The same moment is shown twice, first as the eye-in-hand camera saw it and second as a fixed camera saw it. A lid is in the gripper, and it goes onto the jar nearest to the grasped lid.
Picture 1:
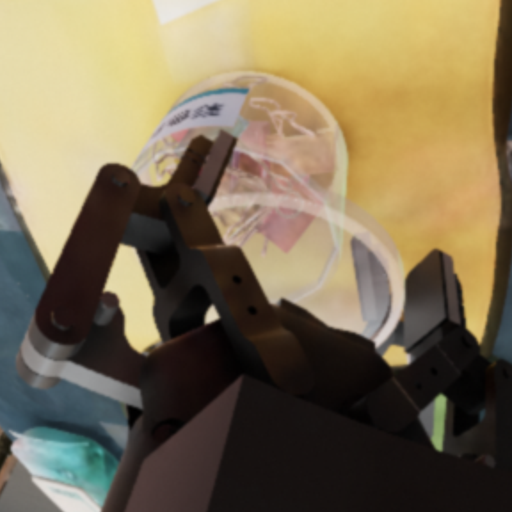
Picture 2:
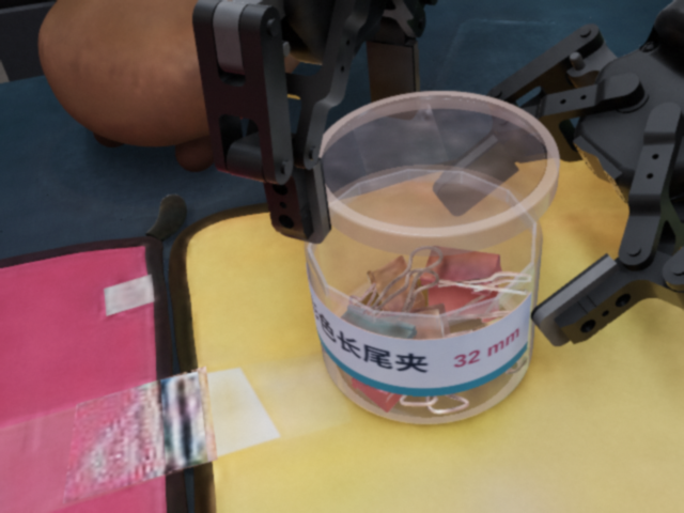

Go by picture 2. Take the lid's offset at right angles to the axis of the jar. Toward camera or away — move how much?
23.4 mm toward the camera.
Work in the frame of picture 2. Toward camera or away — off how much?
23.4 mm away from the camera.
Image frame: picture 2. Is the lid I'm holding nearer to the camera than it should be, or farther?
It's farther than it should be.
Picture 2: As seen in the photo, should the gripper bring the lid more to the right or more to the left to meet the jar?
It should bring it more to the left.
